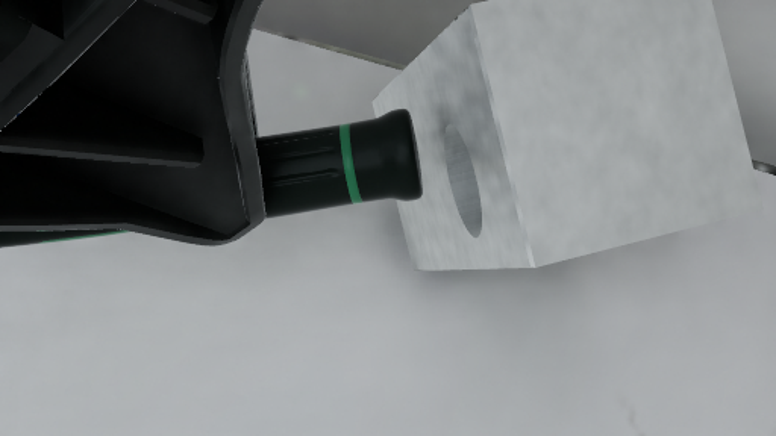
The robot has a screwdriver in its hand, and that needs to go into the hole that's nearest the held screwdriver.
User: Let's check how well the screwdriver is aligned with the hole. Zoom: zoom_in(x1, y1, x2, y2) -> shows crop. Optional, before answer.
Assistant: zoom_in(200, 0, 580, 380)
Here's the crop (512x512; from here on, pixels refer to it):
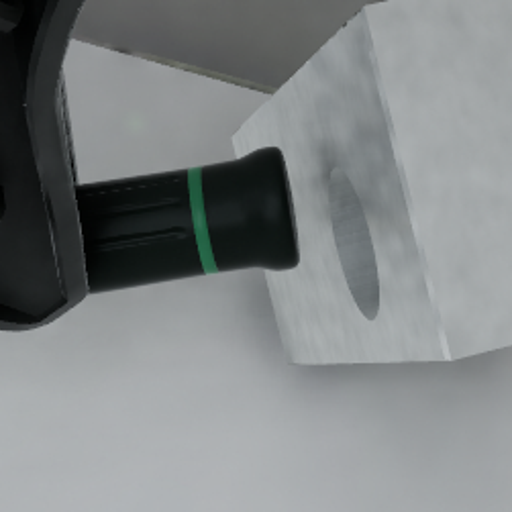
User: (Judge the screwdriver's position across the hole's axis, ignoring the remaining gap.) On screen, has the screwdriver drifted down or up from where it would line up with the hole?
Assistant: Up
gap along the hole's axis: 6 mm
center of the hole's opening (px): [353, 244]
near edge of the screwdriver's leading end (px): [291, 204]
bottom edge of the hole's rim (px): [371, 320]
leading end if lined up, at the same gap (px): [316, 253]
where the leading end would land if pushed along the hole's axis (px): [329, 197]
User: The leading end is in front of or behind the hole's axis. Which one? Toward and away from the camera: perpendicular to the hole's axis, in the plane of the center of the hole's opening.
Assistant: behind
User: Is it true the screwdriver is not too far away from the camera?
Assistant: No
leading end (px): [293, 206]
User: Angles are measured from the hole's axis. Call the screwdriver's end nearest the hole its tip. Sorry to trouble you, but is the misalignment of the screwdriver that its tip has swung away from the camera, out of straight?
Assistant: No
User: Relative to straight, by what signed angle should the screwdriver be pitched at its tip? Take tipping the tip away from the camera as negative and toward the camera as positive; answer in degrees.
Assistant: -13°
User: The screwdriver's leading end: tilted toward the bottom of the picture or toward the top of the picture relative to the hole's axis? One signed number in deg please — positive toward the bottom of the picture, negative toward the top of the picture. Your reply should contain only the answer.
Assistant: 4
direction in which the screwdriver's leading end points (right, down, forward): [0.99, -0.15, -0.07]
